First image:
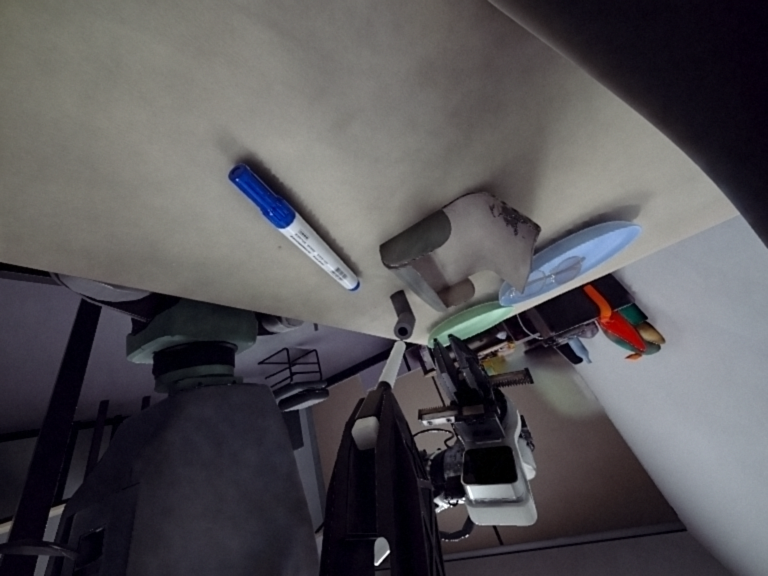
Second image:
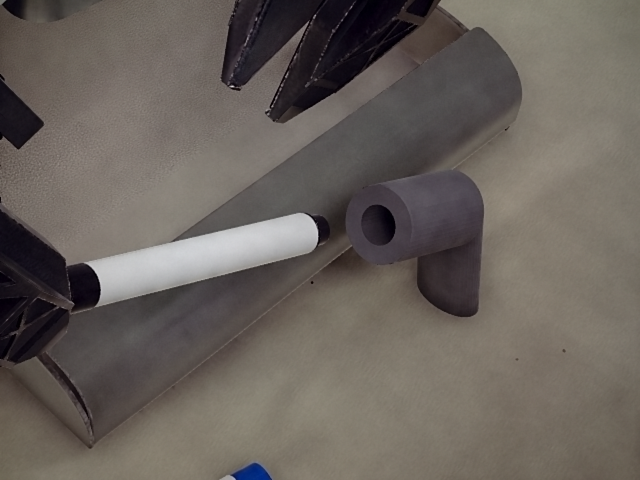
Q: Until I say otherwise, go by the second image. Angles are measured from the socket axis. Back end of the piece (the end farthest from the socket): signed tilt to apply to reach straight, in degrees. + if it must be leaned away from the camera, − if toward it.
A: -6°
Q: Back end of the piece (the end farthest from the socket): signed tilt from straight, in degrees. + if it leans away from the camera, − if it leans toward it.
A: 6°
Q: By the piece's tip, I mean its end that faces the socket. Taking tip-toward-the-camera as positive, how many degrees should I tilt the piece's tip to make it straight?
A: -6 degrees
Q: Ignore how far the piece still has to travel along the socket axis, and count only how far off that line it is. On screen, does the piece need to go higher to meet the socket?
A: No
